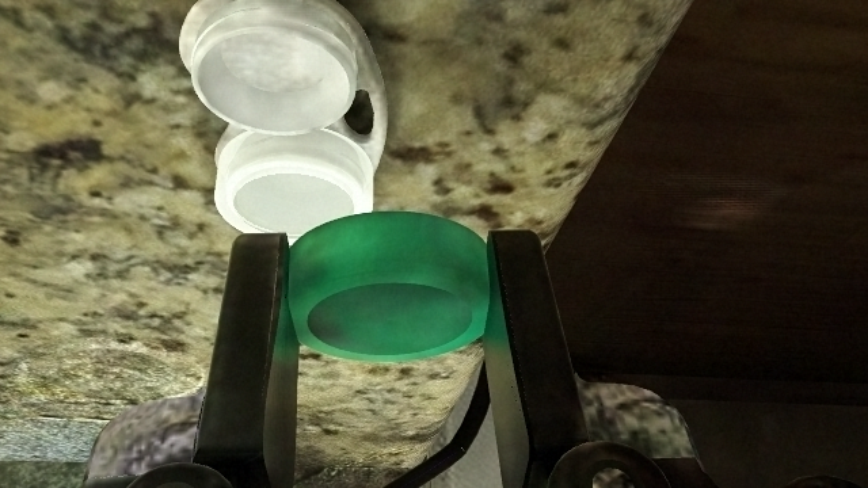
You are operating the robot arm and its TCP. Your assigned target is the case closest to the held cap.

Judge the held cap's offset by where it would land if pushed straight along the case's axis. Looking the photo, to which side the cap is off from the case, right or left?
Right
